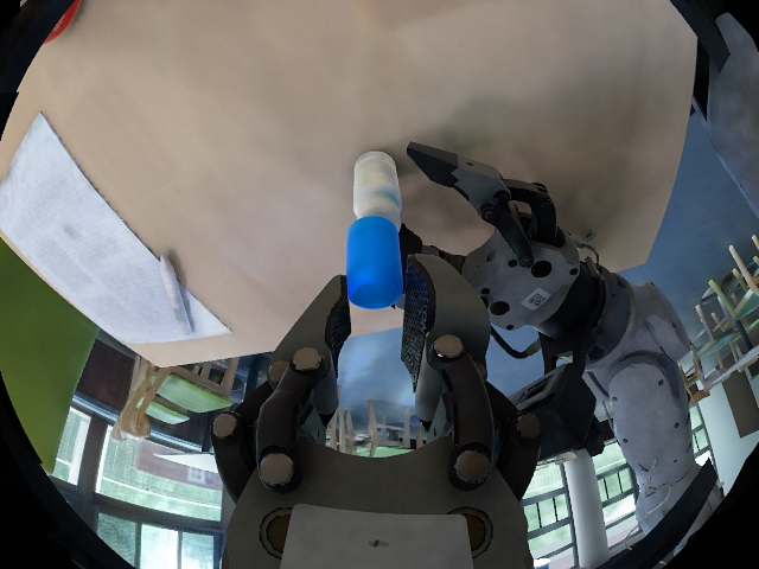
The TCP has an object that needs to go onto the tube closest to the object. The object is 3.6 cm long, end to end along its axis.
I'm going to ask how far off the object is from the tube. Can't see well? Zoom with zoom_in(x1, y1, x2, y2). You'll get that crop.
zoom_in(300, 200, 440, 340)
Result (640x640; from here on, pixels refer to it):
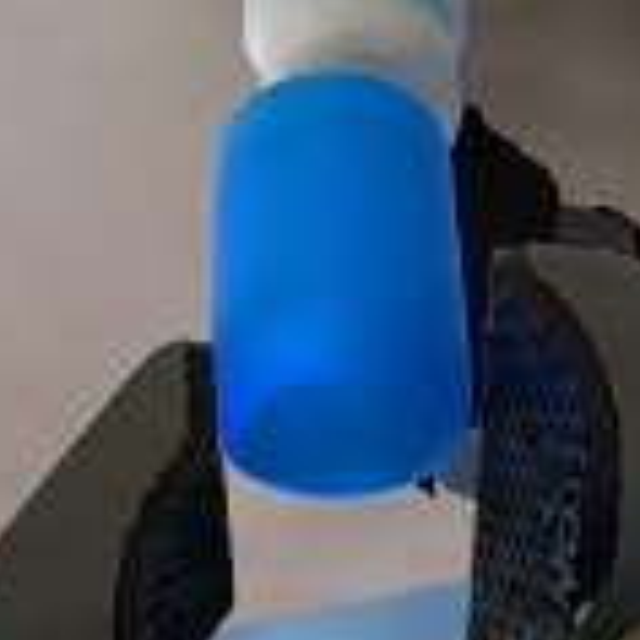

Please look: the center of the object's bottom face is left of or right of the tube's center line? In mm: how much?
left, 3 mm

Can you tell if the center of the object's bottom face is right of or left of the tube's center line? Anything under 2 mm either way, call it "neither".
left

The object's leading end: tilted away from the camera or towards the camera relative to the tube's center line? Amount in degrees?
towards, 3°

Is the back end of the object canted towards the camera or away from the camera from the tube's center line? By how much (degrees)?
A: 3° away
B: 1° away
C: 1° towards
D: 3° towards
A

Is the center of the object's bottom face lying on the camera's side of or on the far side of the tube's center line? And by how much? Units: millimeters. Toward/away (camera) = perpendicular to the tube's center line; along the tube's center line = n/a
0 mm

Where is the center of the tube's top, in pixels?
(362, 122)

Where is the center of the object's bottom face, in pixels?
(332, 158)

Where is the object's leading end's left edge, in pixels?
(215, 165)

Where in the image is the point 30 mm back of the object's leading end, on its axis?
(339, 385)

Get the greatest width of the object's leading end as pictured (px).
234 px

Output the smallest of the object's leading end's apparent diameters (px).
168 px

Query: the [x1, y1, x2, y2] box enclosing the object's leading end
[215, 69, 448, 237]

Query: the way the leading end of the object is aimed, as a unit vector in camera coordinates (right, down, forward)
[-0.04, -0.80, 0.60]

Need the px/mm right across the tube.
9.3

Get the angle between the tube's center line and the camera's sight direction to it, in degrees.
40°

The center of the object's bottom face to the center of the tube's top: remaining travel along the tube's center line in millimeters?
5 mm

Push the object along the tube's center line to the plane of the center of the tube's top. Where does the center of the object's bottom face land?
(330, 127)

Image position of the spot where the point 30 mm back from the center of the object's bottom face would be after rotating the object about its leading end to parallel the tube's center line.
(342, 375)
